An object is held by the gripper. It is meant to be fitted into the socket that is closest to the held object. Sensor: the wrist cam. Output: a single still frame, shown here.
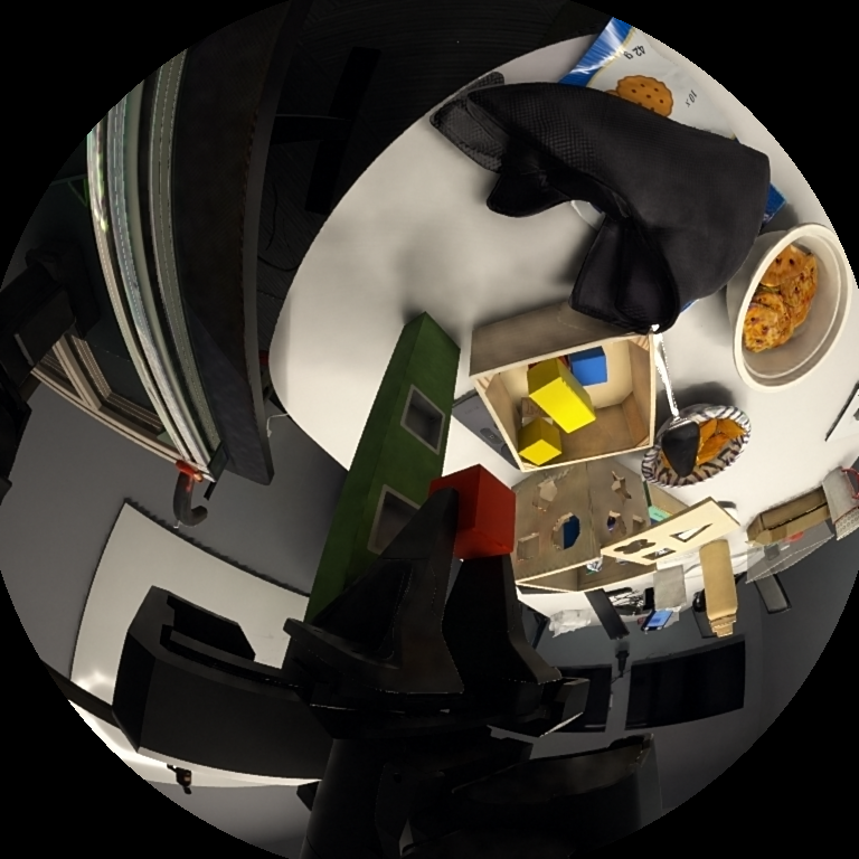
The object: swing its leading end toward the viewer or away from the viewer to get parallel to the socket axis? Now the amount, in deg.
2 degrees toward
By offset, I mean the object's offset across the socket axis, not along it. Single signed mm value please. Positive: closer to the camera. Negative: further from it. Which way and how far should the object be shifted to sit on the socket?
1.7
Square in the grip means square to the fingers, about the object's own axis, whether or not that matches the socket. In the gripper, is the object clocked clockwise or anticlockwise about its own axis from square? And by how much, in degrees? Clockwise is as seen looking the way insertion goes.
1 degree clockwise
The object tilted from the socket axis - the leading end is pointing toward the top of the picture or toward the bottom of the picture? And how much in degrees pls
2 degrees down
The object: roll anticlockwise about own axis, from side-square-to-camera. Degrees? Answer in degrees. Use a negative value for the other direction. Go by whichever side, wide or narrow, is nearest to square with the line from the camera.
-32
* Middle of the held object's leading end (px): [446, 521]
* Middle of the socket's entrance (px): [401, 528]
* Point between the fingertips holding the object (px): [466, 503]
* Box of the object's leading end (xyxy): [417, 479, 469, 560]
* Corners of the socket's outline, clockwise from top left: [386, 490], [425, 513], [416, 565], [372, 545]
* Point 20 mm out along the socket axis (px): [431, 523]
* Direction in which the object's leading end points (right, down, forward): [-0.71, 0.35, 0.61]
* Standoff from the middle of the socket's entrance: 27.3 mm
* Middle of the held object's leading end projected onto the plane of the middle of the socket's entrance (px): [403, 528]
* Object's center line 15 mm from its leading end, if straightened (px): [474, 515]
